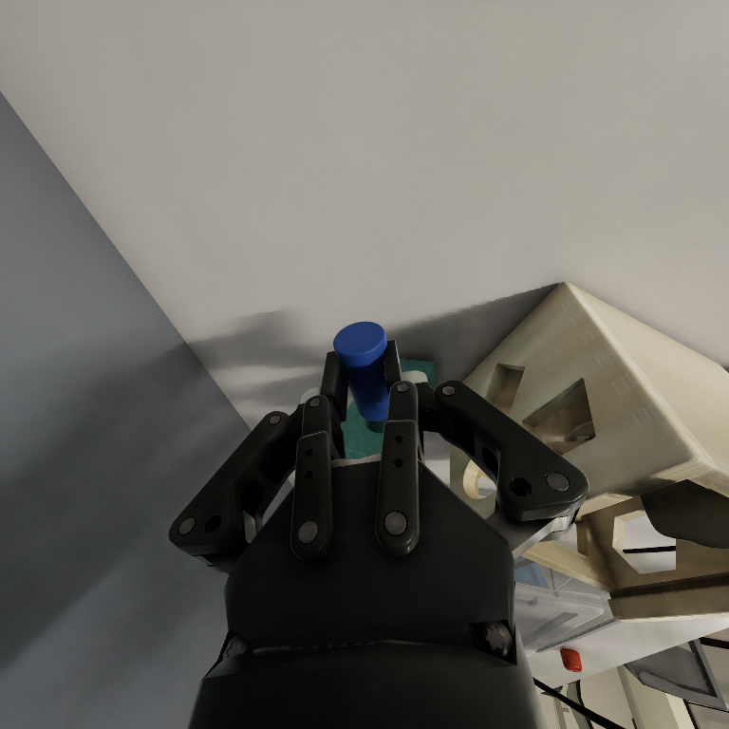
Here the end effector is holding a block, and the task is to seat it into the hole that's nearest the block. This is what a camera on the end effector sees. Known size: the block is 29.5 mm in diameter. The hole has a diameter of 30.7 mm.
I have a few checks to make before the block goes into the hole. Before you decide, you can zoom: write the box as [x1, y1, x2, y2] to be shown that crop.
[260, 270, 470, 480]
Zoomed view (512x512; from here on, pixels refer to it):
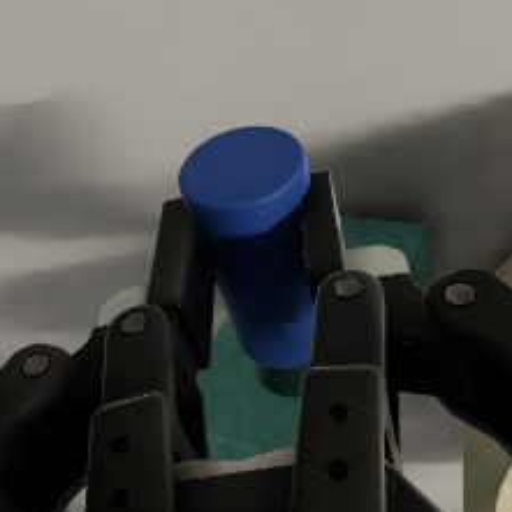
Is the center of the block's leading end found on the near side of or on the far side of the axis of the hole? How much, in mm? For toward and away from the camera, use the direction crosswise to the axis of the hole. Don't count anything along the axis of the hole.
near side, 7 mm
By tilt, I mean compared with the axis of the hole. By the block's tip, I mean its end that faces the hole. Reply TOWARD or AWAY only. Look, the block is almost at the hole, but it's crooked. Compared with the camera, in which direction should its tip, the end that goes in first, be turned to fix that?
TOWARD
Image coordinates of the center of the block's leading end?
(288, 326)
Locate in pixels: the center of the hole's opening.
(302, 357)
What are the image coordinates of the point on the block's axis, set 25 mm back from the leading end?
(271, 267)
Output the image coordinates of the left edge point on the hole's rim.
(254, 370)
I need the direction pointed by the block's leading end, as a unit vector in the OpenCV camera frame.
[0.21, 0.71, 0.67]
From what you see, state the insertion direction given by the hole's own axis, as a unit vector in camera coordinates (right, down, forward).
[0.23, 0.76, 0.61]
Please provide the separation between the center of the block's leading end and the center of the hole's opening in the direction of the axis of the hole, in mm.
22 mm
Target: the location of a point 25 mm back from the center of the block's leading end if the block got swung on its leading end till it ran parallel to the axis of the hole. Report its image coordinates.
(269, 261)
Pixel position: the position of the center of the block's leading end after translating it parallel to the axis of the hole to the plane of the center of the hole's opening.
(303, 374)
